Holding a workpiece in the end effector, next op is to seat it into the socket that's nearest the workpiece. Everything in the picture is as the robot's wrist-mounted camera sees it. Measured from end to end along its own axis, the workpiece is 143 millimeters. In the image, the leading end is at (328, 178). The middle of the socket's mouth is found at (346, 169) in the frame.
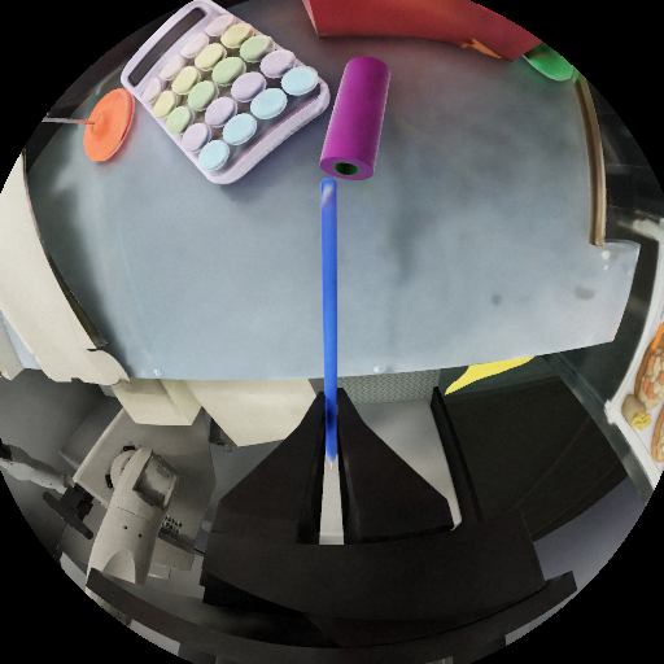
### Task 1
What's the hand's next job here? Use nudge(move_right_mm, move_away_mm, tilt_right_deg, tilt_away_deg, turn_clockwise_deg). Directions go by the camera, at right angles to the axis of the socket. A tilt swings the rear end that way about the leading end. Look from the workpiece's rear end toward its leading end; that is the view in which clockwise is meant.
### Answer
nudge(5.7, 3.2, -11, -8, 0)
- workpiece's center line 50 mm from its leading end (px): (330, 309)
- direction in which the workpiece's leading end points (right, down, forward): [-0.01, -0.94, -0.35]
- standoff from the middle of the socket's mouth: 6.7 mm
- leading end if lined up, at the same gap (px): (343, 184)
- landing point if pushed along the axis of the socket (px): (332, 162)
